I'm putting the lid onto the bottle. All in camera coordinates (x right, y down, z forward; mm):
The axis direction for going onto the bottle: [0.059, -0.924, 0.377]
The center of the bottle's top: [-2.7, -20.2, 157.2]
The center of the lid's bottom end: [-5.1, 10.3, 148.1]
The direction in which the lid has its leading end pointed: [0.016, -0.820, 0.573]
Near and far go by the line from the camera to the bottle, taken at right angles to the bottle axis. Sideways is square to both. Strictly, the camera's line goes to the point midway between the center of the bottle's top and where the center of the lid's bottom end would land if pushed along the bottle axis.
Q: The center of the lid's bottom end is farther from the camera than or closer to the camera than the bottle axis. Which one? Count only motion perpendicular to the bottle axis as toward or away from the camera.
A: farther
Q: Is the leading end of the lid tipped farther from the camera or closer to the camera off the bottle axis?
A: farther
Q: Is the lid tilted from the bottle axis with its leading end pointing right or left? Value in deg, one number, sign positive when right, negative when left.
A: -1.7
